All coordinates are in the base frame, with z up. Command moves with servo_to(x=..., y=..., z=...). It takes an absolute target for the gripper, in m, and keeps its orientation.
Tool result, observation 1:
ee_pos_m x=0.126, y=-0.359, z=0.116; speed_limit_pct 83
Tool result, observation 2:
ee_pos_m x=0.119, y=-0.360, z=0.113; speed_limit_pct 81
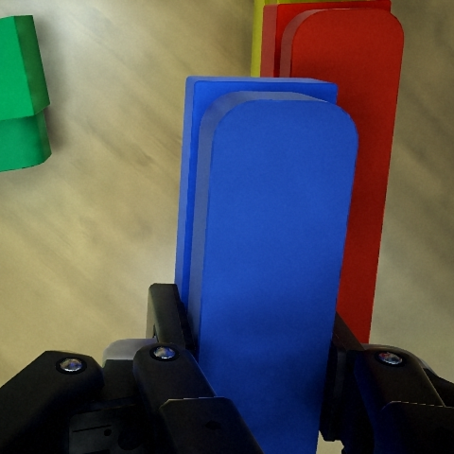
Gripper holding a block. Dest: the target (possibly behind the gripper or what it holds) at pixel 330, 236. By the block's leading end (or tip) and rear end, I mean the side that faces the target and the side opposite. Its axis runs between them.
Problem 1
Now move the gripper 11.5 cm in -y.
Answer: servo_to(x=0.119, y=-0.475, z=0.113)
